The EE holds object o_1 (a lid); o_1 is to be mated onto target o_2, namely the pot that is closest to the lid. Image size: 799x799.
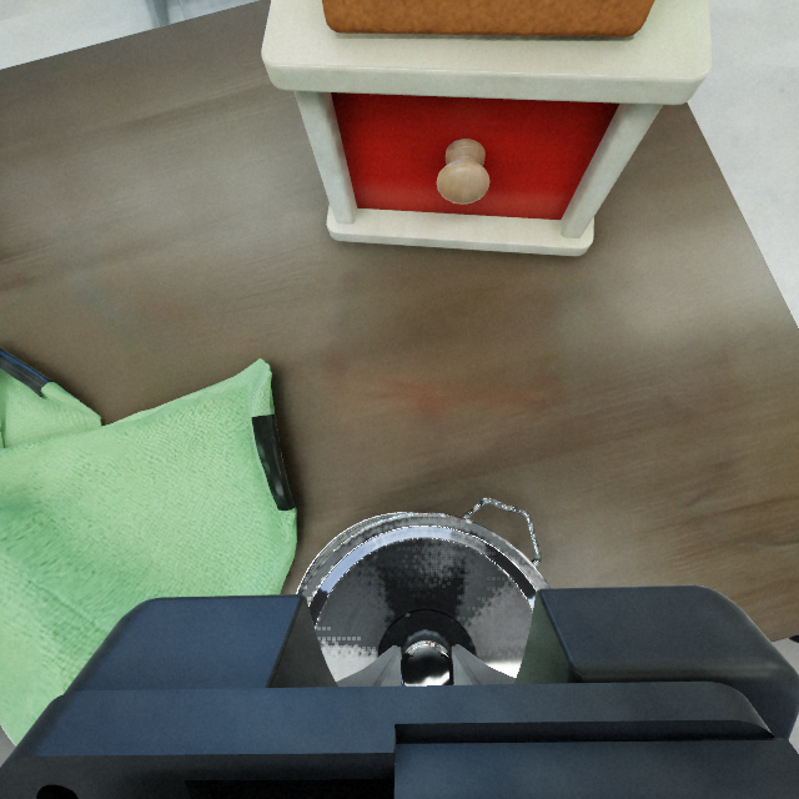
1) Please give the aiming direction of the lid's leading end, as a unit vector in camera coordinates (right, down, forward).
[0.05, 0.30, 0.95]
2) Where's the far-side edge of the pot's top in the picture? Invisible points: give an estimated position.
(398, 773)
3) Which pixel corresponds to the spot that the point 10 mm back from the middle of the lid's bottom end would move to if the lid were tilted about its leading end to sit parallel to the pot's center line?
(427, 674)
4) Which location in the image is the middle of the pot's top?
(405, 635)
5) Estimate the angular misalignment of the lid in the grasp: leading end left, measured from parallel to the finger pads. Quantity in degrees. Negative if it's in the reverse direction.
0
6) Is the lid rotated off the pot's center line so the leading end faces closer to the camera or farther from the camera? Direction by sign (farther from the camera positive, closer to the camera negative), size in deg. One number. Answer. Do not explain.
+6
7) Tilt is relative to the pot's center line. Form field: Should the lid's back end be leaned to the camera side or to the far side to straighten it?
The back end should be leaned 6° to the far side.
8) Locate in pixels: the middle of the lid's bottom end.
(426, 662)
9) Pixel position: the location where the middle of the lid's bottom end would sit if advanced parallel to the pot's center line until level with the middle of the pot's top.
(426, 631)
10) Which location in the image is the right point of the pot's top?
(527, 645)
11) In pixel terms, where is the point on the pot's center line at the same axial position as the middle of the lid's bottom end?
(402, 667)
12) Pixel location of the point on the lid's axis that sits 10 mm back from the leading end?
(427, 671)
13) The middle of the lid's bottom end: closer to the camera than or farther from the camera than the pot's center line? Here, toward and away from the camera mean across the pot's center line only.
Closer
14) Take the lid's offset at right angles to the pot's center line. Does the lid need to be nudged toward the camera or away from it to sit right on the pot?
Away from it
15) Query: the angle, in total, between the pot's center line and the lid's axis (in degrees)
6
